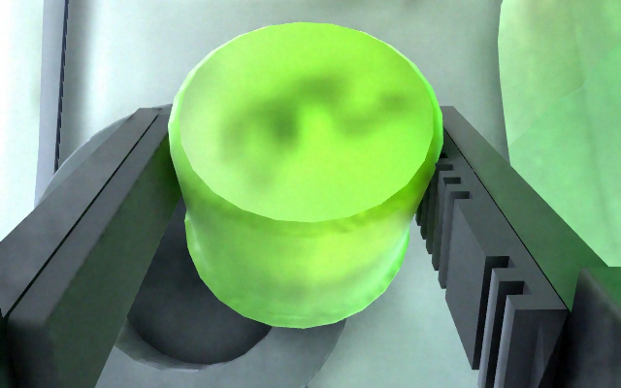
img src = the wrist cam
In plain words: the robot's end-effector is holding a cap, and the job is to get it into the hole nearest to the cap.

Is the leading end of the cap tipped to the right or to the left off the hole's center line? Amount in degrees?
left, 1°
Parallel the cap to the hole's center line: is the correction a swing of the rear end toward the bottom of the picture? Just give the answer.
yes
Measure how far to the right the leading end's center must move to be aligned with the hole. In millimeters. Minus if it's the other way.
-19.6
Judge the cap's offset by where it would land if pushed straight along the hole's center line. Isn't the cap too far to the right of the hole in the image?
Yes
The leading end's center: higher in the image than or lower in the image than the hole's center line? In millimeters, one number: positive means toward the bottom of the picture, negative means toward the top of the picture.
-5.7
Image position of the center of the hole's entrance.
(187, 261)
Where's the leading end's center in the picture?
(297, 223)
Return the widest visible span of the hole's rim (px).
217 px
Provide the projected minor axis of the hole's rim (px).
211 px
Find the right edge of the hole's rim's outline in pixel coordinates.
(295, 261)
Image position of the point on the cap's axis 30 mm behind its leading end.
(292, 115)
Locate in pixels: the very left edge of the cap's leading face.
(187, 223)
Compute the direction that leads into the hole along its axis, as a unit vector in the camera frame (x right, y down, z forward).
[0.01, 0.20, 0.98]
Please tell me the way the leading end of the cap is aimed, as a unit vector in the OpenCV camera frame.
[0.00, 0.50, 0.87]
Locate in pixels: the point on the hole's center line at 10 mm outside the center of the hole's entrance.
(174, 255)
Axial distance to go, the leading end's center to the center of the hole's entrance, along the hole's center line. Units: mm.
Can't tell exactly when looking along the axis: roughly 2 to 15 mm. A look from the side would help.
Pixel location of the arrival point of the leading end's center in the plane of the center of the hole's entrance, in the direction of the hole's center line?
(298, 228)
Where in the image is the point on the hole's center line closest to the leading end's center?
(180, 257)
